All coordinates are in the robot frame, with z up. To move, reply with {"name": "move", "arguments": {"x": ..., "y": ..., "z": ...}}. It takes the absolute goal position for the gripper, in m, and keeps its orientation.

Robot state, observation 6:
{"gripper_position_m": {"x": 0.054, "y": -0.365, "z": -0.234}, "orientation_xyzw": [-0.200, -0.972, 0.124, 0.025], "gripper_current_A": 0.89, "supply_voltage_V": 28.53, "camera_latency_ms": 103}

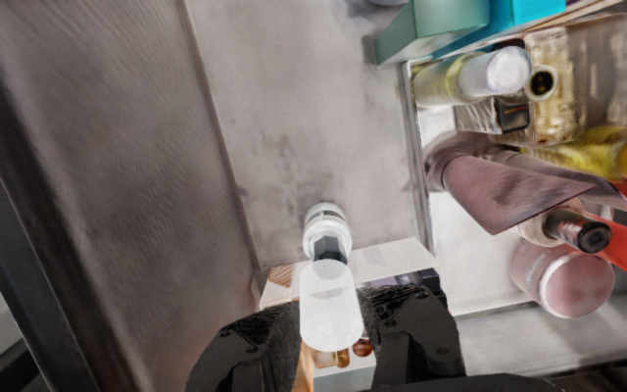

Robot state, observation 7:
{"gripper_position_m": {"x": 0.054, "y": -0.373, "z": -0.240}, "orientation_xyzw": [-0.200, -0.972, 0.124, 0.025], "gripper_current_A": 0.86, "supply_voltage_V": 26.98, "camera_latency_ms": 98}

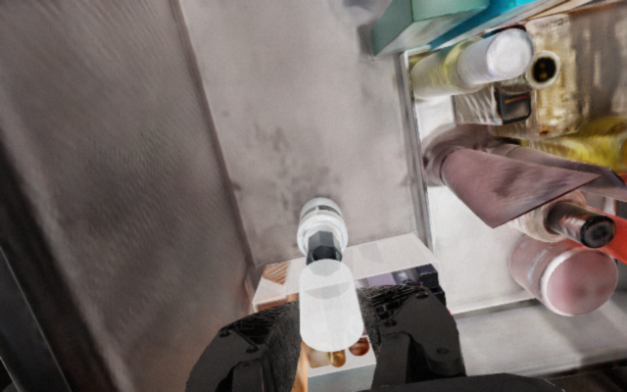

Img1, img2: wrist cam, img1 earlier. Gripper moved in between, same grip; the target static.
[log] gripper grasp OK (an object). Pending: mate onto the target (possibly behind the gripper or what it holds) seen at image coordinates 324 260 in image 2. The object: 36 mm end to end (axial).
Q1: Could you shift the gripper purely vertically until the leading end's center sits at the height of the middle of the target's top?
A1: {"name": "move", "arguments": {"x": 0.054, "y": -0.373, "z": -0.275}}

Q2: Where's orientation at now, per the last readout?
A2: [-0.200, -0.972, 0.124, 0.025]

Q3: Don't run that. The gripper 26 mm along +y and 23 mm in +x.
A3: {"name": "move", "arguments": {"x": 0.077, "y": -0.347, "z": -0.240}}

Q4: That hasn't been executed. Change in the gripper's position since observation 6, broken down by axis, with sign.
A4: {"x": 0.000, "y": -0.008, "z": -0.006}

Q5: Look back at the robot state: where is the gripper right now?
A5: {"x": 0.054, "y": -0.373, "z": -0.240}
